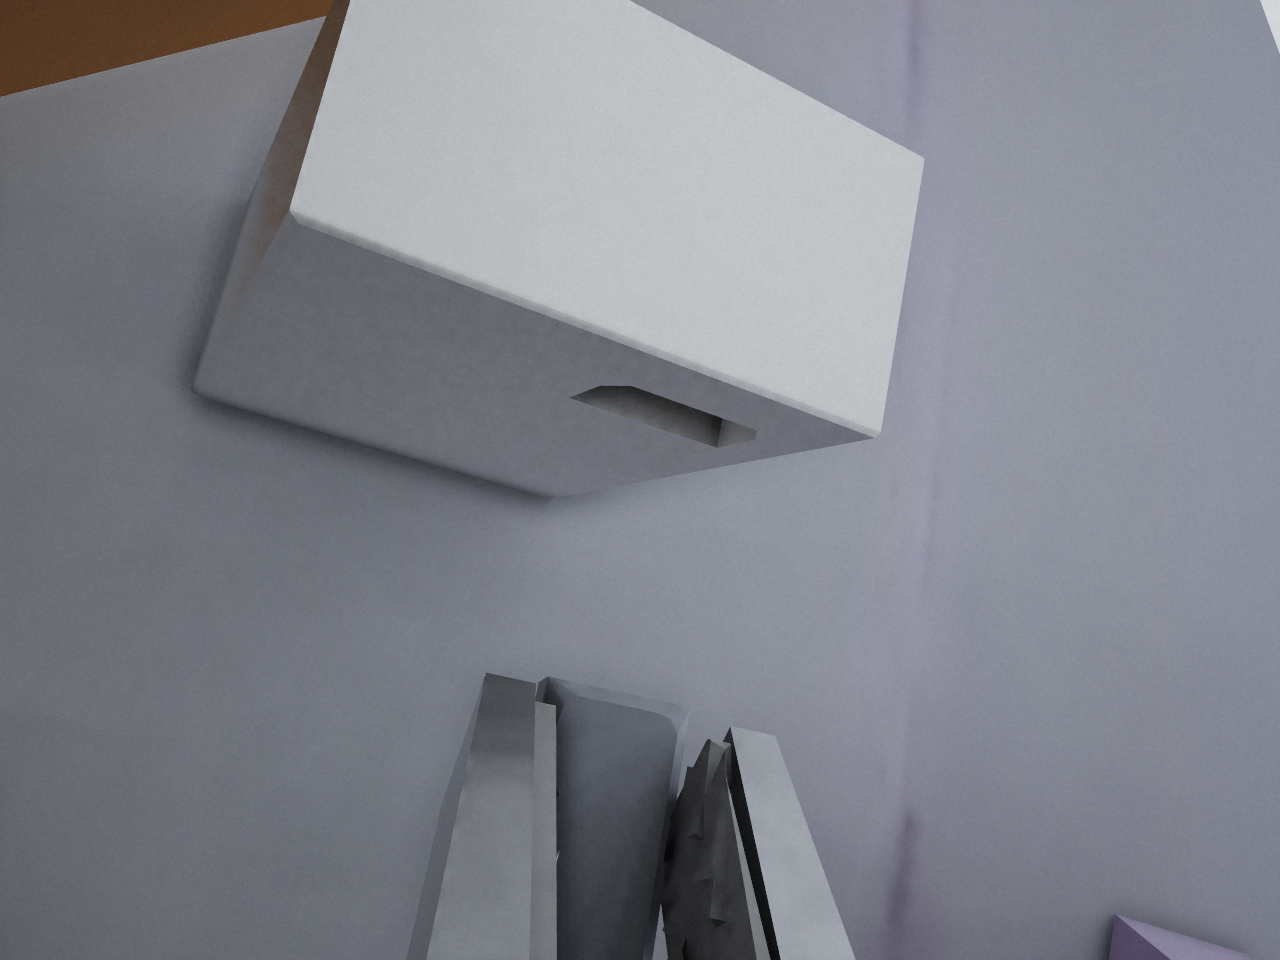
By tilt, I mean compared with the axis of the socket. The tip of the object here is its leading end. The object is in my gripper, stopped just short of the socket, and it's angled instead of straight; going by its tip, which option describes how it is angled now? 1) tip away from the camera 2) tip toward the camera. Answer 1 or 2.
1
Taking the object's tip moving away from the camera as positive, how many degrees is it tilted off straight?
8°
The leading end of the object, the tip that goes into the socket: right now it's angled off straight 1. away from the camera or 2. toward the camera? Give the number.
1
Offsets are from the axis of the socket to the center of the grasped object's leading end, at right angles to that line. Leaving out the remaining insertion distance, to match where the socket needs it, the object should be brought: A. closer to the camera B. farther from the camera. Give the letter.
A
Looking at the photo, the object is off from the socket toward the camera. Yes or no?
No
